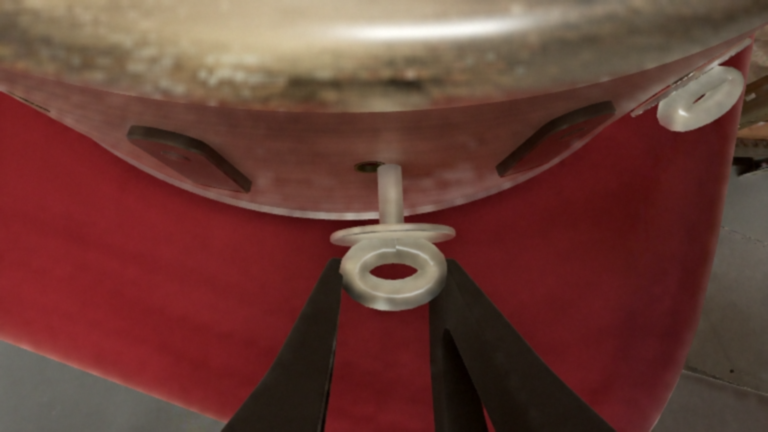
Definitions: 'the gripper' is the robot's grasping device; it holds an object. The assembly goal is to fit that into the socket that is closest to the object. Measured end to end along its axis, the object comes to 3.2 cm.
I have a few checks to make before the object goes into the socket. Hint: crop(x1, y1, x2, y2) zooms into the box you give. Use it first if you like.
crop(270, 140, 450, 320)
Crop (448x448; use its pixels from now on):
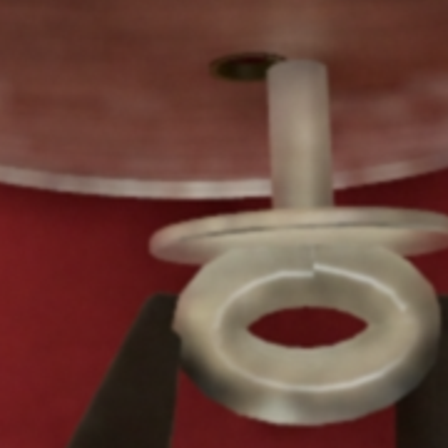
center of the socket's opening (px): (249, 70)
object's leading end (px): (297, 70)
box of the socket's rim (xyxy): [217, 59, 281, 80]
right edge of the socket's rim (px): (282, 68)
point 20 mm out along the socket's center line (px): (260, 278)
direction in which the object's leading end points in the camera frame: [-0.04, -0.98, 0.19]
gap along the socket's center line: 0.13 cm
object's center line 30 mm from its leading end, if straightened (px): (318, 404)
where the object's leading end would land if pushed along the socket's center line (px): (296, 56)
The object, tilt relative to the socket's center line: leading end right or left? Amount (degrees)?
right, 1 degree
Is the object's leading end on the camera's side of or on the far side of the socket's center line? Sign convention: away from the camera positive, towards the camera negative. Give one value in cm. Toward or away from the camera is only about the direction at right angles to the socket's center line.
-0.32
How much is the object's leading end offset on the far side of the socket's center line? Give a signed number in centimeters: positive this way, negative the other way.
-0.32
